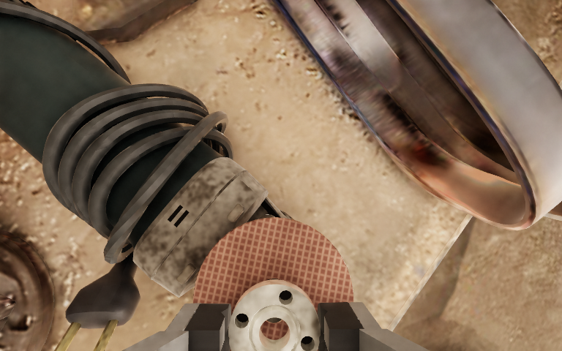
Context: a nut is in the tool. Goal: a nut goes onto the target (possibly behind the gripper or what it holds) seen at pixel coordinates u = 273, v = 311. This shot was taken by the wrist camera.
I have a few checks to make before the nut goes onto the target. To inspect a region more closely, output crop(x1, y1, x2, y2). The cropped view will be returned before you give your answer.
crop(190, 201, 340, 351)
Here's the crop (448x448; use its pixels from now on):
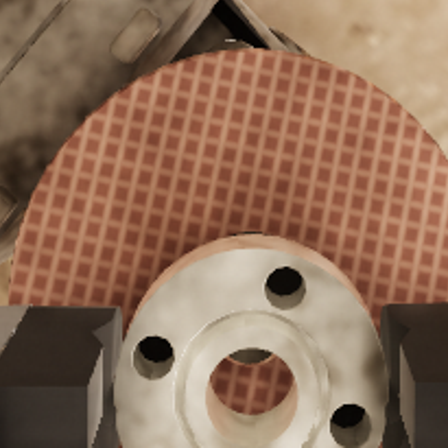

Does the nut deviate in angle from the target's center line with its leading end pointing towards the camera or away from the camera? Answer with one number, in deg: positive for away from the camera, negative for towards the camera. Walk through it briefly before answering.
Leading end at (251, 368)
10 mm back along its center line: (251, 418)
If it were straight, that would be at (251, 416)
The difference has a component of 2.3 px away from the camera
At about 10.59 px/mm, that's 2.3 / 10.59 = 0.2 mm
Its back end leans asin(0.2 / 10) = 1° that way, so its leading end points towards the camera
Answer: -1

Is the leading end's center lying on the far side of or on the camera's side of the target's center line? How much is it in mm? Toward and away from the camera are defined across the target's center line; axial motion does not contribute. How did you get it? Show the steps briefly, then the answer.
Leading end at (251, 368), target at (250, 329)
Gap along the axis ≈ 0.7 mm
Pushed straight on, it lands at (251, 365)
Its miss has a component of 36.4 px away from the camera
Scale that way ≈ 9.13 px/mm
Offset = 36.4 / 9.13 = 4.0 mm
Answer: 4.0 mm to the far side

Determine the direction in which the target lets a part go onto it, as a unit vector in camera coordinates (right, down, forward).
[-0.03, 0.13, 0.99]

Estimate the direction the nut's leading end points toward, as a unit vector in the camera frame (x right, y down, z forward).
[-0.02, 0.10, 0.99]
